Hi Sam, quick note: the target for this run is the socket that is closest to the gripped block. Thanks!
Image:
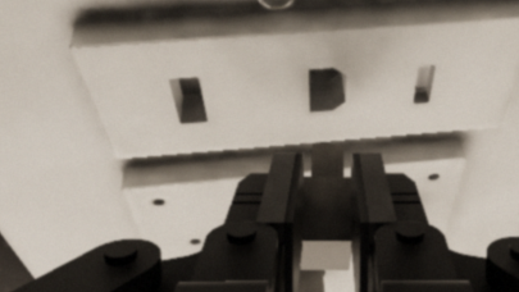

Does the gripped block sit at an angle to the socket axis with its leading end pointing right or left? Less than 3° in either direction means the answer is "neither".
right
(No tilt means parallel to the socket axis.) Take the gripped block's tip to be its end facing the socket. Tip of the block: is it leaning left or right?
Right.
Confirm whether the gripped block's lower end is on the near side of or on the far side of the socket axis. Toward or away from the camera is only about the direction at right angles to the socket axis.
far side
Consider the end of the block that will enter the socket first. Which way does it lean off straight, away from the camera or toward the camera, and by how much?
Toward the camera, 6°
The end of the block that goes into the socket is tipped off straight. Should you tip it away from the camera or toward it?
away
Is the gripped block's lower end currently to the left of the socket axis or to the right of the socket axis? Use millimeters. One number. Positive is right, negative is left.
-2.2
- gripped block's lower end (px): (327, 158)
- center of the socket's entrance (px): (327, 90)
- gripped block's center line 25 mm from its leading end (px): (325, 252)
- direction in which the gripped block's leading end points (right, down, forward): [-0.01, -0.79, 0.61]
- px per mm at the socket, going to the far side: 2.3
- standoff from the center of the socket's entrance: 16.7 mm
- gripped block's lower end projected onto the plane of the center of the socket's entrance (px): (321, 107)
